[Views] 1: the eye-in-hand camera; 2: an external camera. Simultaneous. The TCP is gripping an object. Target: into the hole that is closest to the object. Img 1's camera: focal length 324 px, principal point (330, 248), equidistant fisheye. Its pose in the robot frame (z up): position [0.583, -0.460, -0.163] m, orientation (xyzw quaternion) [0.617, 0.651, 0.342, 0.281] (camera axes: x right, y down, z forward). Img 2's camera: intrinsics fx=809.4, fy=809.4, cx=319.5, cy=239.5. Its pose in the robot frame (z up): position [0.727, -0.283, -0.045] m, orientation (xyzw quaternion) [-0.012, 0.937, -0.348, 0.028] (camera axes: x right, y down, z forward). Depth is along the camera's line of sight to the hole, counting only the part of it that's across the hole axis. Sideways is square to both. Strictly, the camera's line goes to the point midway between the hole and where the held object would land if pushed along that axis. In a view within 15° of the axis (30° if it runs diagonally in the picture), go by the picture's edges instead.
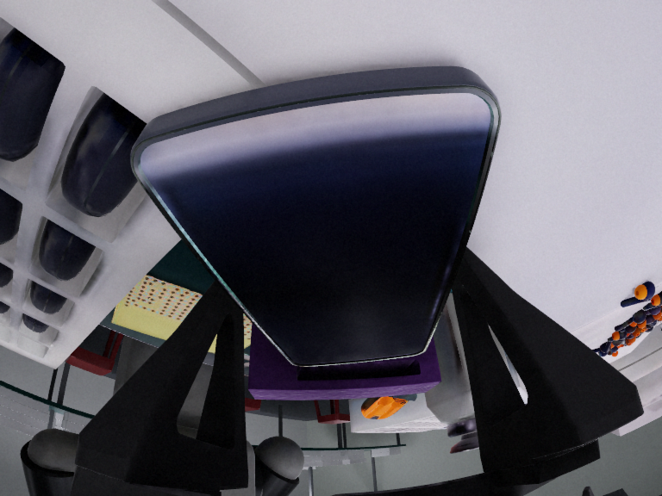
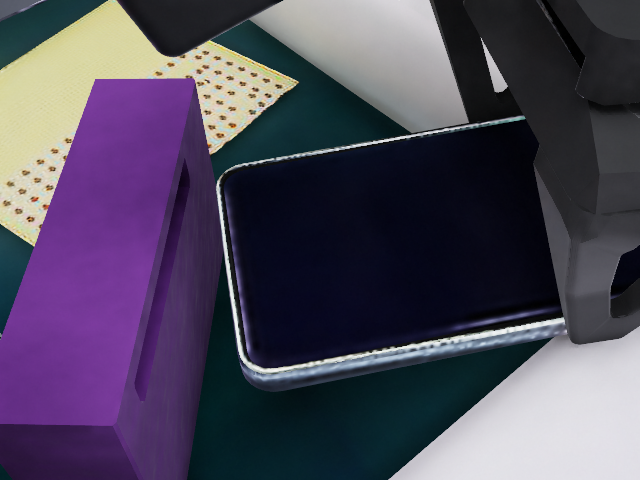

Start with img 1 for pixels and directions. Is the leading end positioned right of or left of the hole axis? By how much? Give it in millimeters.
5.3 mm left

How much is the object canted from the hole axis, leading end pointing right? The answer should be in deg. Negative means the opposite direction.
10

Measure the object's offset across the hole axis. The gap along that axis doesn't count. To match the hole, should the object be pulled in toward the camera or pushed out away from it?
Pulled in

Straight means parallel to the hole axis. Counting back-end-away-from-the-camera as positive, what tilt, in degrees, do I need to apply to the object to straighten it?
8 degrees

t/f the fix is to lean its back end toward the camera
false
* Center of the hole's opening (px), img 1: (360, 370)
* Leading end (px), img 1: (358, 355)
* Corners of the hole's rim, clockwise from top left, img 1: (296, 363), (418, 359), (420, 374), (296, 380)
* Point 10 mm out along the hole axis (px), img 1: (363, 366)
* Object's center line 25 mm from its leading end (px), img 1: (355, 342)
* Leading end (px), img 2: (227, 272)
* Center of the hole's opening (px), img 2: (166, 269)
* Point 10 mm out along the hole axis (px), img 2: (201, 270)
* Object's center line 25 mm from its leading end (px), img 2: (313, 256)
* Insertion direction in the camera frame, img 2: [-1.00, 0.00, 0.06]
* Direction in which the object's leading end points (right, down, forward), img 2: [-0.98, 0.18, -0.06]
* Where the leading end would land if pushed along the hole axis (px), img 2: (171, 272)
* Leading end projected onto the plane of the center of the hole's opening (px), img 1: (354, 363)

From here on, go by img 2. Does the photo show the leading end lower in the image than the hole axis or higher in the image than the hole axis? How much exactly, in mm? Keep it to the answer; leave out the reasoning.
0.7 mm lower
